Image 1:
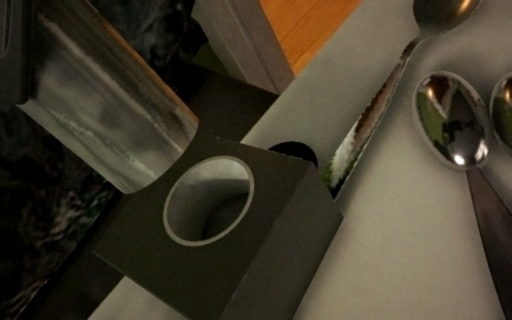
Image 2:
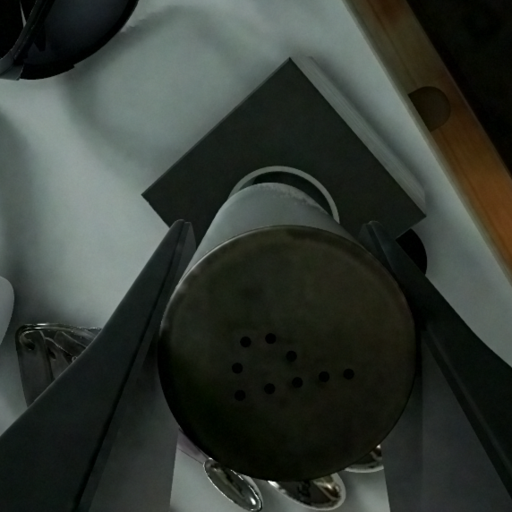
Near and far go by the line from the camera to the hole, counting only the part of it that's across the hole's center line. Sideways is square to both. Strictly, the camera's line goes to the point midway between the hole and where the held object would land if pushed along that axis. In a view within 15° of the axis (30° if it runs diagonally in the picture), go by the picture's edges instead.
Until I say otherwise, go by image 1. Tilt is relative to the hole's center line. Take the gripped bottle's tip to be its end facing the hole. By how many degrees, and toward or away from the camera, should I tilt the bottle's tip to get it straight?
17 degrees, away from the camera.
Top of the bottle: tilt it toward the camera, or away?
Toward
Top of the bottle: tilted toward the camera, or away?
Away
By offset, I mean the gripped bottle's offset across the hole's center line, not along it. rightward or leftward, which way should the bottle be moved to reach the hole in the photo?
rightward
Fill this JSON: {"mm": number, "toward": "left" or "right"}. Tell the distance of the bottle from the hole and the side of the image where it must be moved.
{"mm": 1, "toward": "right"}
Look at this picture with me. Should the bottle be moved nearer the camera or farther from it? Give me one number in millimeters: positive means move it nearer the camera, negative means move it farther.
+4 mm
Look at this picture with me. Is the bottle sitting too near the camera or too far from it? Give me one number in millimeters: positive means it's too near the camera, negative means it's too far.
-4 mm
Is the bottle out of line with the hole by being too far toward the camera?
No
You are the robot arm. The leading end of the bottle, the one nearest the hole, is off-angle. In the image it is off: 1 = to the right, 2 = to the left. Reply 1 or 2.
1
